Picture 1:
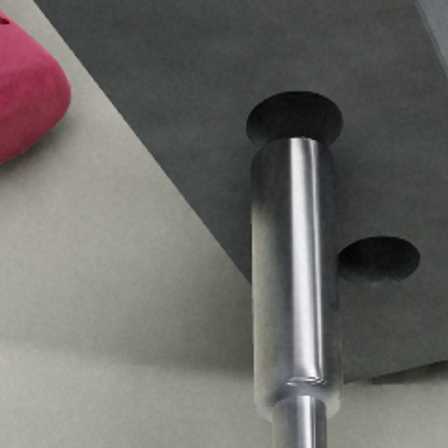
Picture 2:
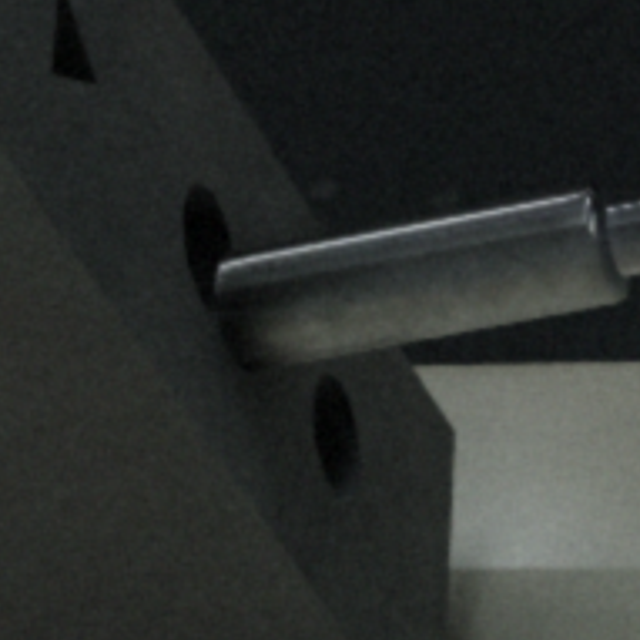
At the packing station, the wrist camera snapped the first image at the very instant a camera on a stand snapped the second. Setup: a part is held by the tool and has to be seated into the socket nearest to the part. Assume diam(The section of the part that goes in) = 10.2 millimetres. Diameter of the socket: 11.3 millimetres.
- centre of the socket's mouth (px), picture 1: (294, 125)
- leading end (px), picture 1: (292, 163)
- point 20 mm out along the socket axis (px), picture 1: (296, 272)
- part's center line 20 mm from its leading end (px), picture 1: (296, 306)
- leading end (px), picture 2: (235, 313)
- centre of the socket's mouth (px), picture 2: (209, 249)
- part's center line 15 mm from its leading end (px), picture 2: (404, 281)
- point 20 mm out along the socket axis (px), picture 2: (435, 208)
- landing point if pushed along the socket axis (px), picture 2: (233, 313)
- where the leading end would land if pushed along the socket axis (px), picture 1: (292, 161)
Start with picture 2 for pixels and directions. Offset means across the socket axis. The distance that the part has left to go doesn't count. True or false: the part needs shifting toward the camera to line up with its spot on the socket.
True
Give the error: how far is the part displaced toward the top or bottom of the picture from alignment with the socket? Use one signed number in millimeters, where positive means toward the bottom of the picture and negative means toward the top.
+5.6 mm
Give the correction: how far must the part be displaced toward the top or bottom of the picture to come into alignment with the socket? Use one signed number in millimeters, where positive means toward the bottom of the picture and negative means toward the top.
-5.6 mm
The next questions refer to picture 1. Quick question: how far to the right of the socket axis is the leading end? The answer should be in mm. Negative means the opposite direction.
-0.3
